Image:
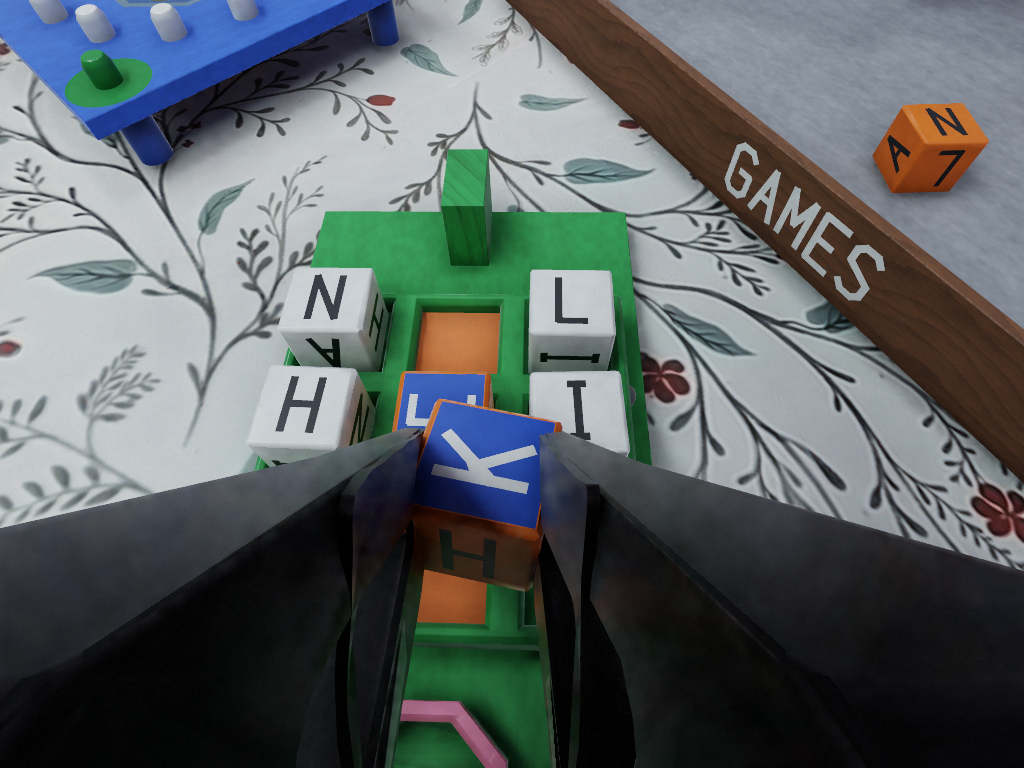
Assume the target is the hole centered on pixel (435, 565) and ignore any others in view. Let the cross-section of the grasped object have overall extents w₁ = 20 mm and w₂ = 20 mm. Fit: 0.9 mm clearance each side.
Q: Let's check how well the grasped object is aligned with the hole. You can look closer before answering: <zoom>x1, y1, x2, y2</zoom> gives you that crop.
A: <zoom>270, 318, 720, 768</zoom>
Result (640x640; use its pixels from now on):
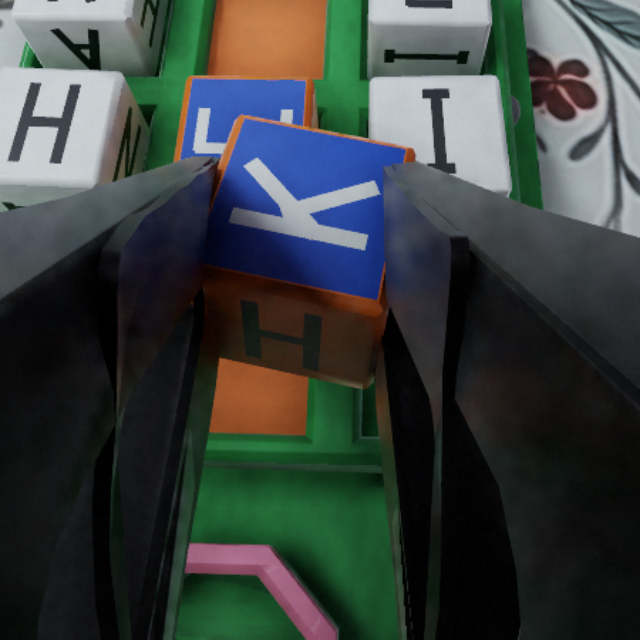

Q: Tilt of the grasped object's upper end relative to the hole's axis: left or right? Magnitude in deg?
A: 4° right

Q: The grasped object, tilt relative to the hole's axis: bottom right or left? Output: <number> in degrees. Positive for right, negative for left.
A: -4

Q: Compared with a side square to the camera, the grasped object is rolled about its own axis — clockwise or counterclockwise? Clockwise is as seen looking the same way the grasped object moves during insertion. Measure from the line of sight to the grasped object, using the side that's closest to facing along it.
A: clockwise
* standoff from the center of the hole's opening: 26.4 mm

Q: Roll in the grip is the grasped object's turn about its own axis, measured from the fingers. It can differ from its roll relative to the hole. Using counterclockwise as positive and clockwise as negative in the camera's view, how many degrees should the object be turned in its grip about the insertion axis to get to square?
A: +12°

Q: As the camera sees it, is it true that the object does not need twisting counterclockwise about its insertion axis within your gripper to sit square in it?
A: No
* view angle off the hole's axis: 15°

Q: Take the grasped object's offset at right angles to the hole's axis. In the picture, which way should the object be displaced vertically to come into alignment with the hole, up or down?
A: Down
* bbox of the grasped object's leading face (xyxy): [195, 206, 399, 394]
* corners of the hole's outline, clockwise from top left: (166, 272), (318, 275), (311, 440), (143, 435)

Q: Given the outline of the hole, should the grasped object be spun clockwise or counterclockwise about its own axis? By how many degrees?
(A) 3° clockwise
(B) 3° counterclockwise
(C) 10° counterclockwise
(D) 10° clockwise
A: C

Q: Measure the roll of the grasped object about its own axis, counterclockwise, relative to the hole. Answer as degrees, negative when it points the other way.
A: -10
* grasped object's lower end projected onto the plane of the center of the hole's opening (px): (314, 346)
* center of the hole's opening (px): (235, 351)

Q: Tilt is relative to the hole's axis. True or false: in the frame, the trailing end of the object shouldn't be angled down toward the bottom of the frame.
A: False

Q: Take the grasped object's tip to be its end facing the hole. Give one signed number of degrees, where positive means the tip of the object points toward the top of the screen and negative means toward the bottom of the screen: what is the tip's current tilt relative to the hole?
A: -10
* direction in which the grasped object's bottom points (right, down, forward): [-0.05, 0.65, 0.76]
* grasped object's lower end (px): (303, 293)
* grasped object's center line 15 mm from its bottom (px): (304, 227)
